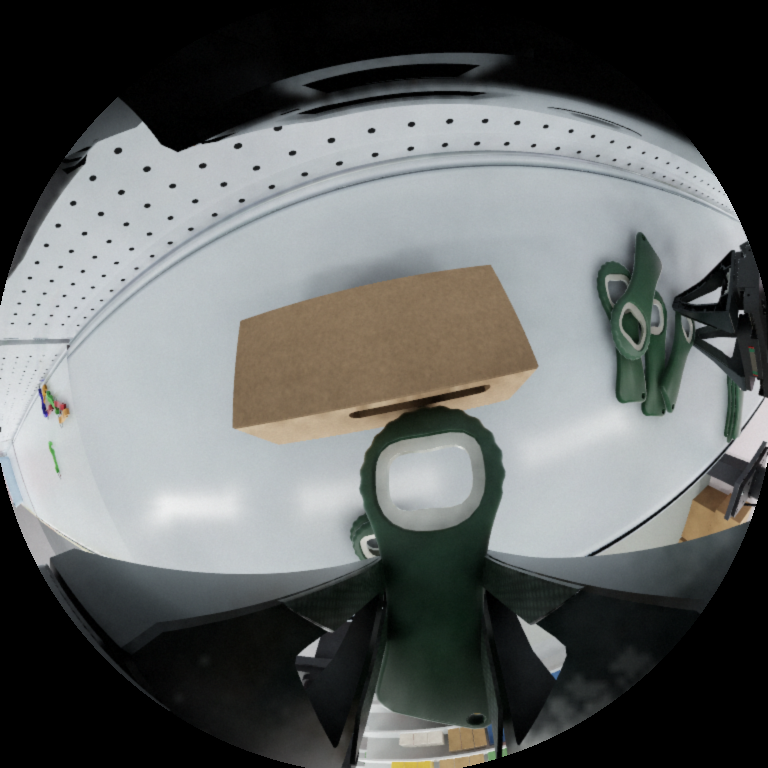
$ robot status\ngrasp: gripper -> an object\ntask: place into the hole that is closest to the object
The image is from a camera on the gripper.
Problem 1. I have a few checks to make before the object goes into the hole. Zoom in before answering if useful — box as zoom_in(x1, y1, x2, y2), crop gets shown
zoom_in(250, 300, 700, 750)
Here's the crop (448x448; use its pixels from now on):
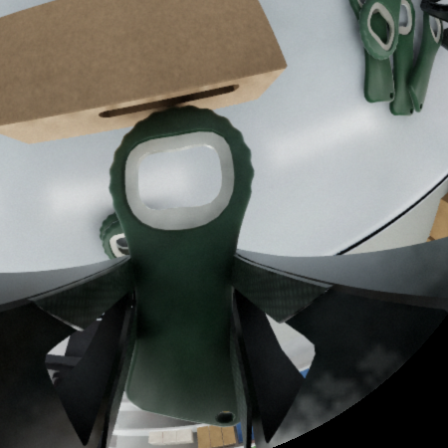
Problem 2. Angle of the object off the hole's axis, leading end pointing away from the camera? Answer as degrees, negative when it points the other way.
+12
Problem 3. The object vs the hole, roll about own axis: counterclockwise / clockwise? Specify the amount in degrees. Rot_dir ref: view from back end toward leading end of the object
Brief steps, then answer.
Across its leading end, its midline runs from (150, 112) to (193, 102)
Matched to the hole, that would run from (149, 109) to (193, 105)
So it's rolled about 15° counterclockwise
So: 15° counterclockwise
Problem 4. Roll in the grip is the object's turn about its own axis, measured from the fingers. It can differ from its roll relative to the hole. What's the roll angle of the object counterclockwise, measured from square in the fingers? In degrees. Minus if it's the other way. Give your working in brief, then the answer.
Across its leading end, its midline runs from (150, 112) to (193, 102)
Square in the fingers, that would run from (149, 109) to (193, 105)
So it's rolled about 14° counterclockwise
So: +14
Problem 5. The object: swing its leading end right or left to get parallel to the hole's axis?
Left
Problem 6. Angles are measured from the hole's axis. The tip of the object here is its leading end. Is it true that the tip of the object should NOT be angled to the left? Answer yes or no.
no
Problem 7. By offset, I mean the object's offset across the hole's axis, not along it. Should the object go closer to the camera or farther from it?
Closer
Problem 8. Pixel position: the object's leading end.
(171, 107)
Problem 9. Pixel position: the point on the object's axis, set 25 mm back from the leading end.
(179, 180)
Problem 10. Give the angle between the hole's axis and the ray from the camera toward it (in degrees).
73
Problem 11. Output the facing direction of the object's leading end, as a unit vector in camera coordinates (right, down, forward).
[-0.03, -0.84, 0.55]
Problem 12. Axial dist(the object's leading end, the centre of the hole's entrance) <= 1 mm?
Yes
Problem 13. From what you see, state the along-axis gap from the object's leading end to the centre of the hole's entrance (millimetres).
0.6
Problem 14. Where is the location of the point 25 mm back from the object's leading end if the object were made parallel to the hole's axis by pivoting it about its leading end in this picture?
(187, 180)
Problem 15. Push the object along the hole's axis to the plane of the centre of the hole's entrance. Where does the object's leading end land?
(171, 105)
